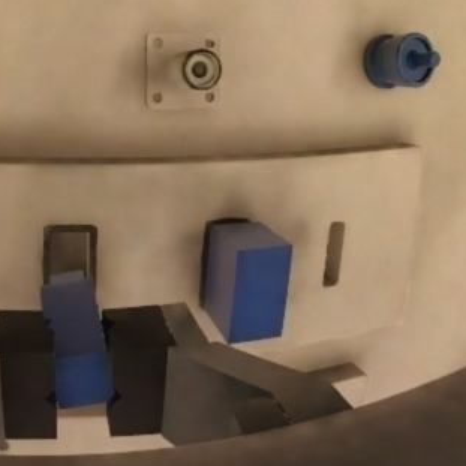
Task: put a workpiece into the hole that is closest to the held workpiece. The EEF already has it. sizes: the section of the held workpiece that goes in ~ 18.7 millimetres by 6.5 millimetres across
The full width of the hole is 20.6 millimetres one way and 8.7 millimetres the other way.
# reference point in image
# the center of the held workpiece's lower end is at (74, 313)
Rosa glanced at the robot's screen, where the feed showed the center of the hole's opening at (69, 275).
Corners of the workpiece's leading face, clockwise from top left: (50, 274), (82, 269), (98, 348), (67, 354)
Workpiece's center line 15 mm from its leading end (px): (78, 347)
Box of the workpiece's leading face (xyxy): [50, 269, 98, 354]
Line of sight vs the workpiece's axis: 25 degrees
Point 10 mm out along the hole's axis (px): (71, 293)
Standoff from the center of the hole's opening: 11.7 mm
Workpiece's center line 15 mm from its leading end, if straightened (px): (78, 349)
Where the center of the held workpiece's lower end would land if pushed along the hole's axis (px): (72, 290)
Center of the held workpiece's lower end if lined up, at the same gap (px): (71, 296)
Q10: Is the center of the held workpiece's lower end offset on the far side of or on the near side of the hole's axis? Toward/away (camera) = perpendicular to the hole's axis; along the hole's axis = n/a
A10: Far side
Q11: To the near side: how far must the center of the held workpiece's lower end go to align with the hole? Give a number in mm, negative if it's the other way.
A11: +3.8
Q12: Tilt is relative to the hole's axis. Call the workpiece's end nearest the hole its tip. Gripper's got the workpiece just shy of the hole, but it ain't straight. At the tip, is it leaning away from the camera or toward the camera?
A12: Away
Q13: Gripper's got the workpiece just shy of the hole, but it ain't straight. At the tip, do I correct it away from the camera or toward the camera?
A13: Toward
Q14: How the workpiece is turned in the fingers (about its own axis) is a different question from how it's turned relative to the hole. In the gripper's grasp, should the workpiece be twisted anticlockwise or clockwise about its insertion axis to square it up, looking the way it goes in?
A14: Clockwise
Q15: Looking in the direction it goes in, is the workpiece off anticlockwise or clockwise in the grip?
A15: anticlockwise
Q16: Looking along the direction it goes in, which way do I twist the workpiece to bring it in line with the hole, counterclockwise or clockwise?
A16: Twist it 11° clockwise.
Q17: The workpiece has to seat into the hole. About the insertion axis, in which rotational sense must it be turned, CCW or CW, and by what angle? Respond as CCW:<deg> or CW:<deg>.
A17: CW:11
